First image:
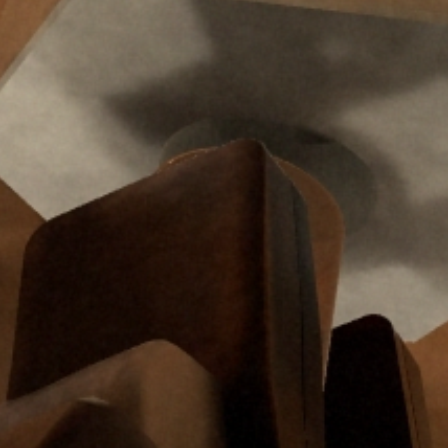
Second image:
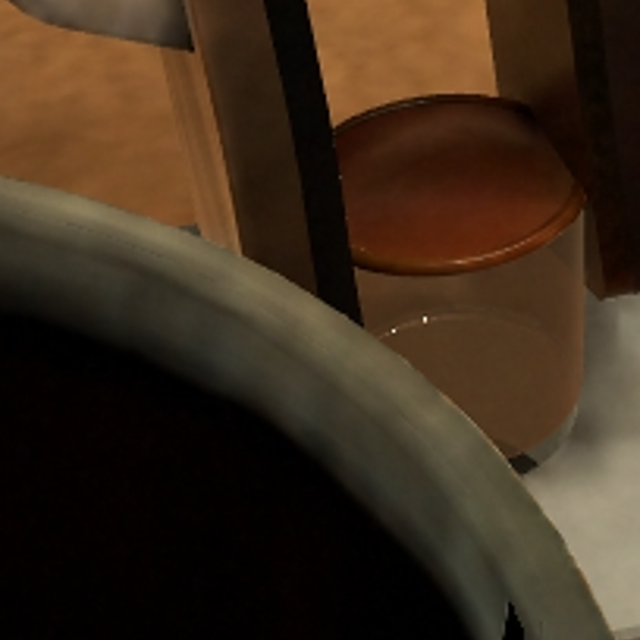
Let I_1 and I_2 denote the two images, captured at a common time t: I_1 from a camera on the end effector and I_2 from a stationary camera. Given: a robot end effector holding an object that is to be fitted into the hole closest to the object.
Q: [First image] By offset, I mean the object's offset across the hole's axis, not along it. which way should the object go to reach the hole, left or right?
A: right
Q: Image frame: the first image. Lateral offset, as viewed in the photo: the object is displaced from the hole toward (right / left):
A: Left
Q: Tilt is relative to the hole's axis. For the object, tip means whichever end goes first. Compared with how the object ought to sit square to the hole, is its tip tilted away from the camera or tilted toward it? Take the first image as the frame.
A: Away from the camera
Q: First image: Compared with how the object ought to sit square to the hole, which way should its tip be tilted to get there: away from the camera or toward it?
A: Toward it
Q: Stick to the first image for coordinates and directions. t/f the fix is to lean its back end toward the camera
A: false
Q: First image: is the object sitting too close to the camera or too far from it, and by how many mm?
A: too far from the camera, 2 mm
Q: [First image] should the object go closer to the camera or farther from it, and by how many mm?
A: closer to the camera, 2 mm
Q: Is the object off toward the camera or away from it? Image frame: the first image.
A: away
